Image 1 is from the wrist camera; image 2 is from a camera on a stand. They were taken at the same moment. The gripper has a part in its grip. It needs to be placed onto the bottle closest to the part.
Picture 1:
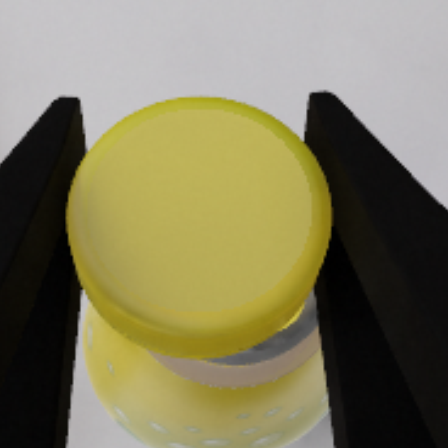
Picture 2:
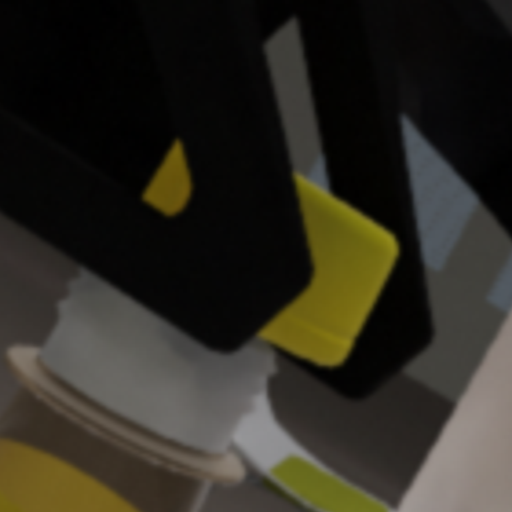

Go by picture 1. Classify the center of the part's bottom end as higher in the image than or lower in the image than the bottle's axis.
Higher
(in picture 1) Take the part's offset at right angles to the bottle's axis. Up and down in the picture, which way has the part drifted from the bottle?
Up
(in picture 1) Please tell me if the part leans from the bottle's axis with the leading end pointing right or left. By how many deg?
0°
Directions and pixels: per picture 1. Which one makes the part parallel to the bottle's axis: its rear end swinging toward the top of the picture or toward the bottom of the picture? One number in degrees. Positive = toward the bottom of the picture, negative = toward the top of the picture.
1
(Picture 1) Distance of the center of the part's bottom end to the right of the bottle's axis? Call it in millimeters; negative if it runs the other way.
-5.5
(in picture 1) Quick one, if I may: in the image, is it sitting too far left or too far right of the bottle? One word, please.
left
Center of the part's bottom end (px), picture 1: (197,246)
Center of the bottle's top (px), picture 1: (239,263)
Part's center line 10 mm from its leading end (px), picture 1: (198,225)
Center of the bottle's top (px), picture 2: (186,303)
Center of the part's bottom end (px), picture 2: (232,304)
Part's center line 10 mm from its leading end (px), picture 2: (270,234)
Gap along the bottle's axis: 2.4 mm
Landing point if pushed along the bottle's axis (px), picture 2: (223,320)
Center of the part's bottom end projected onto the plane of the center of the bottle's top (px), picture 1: (197,250)
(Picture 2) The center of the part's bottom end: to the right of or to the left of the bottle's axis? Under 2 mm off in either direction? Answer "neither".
Right
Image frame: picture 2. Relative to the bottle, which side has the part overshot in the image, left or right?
Right
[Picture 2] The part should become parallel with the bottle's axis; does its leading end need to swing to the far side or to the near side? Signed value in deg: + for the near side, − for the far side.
1
